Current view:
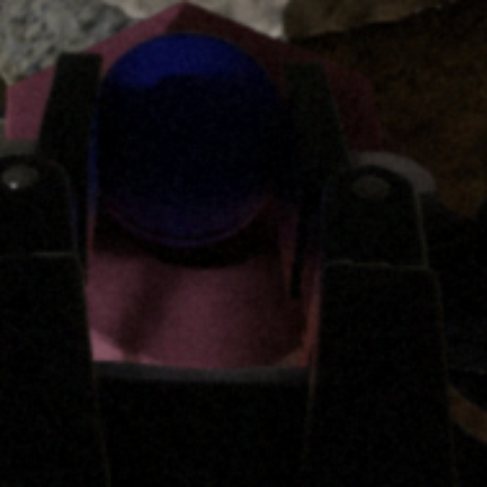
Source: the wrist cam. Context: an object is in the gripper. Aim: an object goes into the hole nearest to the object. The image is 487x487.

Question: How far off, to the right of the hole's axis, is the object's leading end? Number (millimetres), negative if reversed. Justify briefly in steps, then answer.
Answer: Leading end at (183, 162), hole at (202, 177)
Gap along the axis ≈ 4.7 mm
Pushed straight in, it lands at (181, 175)
Its miss has a component of 21.0 px to the left
Scale that way ≈ 5.79 px/mm
Offset = 21.0 / 5.79 = 3.6 mm
So: -3.6
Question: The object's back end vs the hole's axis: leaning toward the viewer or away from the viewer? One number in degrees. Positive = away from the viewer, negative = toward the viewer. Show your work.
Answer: Leading end at (183, 162)
20 mm back along its center line: (190, 104)
If it were straight, that would be at (194, 100)
The difference has a component of 4.6 px toward the viewer
At about 5.58 px/mm, that's 4.6 / 5.58 = 0.8 mm
Its back end leans asin(0.8 / 20) = 2° that way, so its leading end points away from the viewer
So: -2
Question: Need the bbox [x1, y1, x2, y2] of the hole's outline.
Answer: [102, 93, 300, 269]
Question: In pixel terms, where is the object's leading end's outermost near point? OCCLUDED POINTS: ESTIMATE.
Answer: (166, 246)
